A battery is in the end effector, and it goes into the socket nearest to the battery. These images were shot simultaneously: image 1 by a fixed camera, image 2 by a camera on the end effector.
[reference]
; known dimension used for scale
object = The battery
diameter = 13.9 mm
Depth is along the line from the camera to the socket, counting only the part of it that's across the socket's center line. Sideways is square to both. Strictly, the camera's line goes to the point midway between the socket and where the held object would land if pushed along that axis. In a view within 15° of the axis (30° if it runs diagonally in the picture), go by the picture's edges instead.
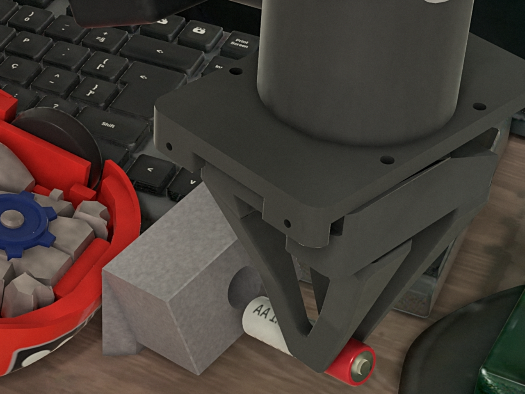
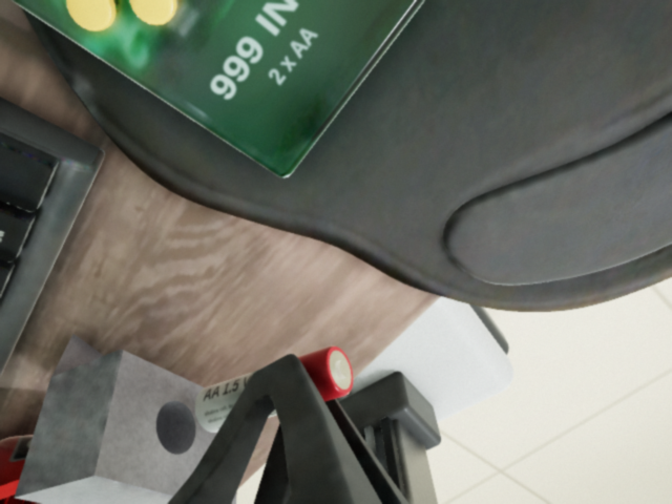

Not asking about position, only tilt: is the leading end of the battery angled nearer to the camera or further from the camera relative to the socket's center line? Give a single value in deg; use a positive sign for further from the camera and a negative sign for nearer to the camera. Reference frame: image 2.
1

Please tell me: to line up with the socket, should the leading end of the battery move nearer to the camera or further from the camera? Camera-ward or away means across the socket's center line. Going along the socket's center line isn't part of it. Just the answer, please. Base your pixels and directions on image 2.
Nearer

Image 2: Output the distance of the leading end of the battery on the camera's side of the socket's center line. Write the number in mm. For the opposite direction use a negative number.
-6.7

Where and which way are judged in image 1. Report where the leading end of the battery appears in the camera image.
[255, 315]

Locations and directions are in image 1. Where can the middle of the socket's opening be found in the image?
[244, 287]

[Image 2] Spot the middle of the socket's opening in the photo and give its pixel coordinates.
[176, 427]

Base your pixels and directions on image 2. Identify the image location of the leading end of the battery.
[210, 410]

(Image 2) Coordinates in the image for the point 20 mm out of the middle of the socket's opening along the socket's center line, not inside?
[225, 412]

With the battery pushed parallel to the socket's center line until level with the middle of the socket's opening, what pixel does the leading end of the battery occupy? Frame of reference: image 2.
[190, 416]

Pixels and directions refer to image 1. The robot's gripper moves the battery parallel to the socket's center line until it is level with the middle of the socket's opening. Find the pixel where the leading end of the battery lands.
[239, 306]
